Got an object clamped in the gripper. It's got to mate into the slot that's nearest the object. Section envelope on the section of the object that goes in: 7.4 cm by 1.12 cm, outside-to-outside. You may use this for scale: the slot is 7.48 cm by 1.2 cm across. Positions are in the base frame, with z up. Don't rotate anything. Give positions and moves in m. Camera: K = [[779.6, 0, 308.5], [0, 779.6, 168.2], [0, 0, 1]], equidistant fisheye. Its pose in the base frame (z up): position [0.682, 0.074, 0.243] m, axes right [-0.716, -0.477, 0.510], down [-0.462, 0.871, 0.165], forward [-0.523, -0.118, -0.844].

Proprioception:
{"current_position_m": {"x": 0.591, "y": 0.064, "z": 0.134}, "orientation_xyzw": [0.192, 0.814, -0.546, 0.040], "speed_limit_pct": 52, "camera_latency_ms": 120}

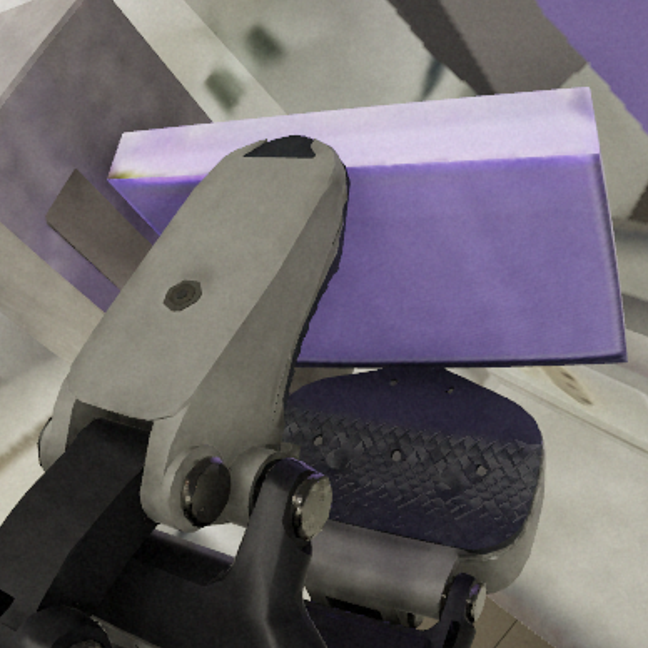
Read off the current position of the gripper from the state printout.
{"x": 0.591, "y": 0.064, "z": 0.134}
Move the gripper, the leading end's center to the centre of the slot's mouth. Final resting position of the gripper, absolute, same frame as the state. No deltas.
{"x": 0.592, "y": 0.074, "z": 0.130}
